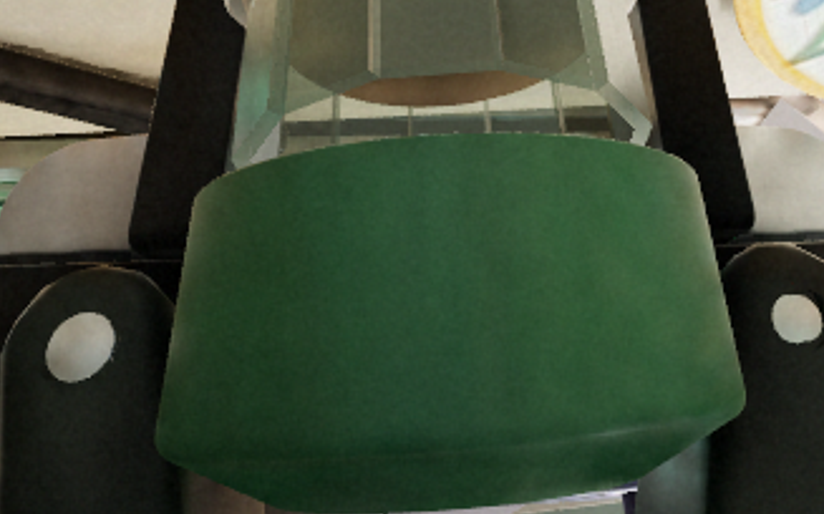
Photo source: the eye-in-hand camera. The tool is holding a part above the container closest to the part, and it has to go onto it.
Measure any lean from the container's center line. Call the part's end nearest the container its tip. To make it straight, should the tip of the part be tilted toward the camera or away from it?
The tip should be tilted 8° away from the camera.
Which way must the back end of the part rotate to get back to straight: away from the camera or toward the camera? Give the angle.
Toward the camera, 8°
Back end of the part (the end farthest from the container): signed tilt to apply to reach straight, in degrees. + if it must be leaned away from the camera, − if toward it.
-8°
